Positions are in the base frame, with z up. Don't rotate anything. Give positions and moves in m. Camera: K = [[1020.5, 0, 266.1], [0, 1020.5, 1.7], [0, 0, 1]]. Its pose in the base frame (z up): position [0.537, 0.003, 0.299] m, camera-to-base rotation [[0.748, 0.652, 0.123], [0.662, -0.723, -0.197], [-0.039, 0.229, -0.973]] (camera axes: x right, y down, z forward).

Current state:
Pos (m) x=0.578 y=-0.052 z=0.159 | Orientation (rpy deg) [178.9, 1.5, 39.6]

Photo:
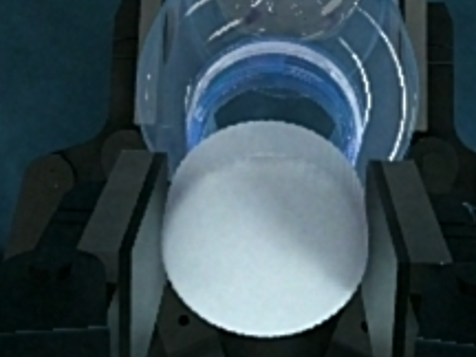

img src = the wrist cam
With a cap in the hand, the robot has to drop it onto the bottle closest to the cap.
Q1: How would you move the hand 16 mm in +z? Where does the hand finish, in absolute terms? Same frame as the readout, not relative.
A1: x=0.578 y=-0.052 z=0.175
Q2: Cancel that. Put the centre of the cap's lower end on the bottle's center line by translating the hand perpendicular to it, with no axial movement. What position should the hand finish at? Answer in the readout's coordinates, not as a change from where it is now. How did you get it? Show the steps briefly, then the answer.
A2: Now at x=0.578 y=-0.052 z=0.159
Move by x=-0.003 y=0.004 z=0.000
x: 0.578 - 0.003 = 0.575
y: -0.052 + 0.004 = -0.048
z: 0.159 + 0.000 = 0.159
=> x=0.575 y=-0.048 z=0.159
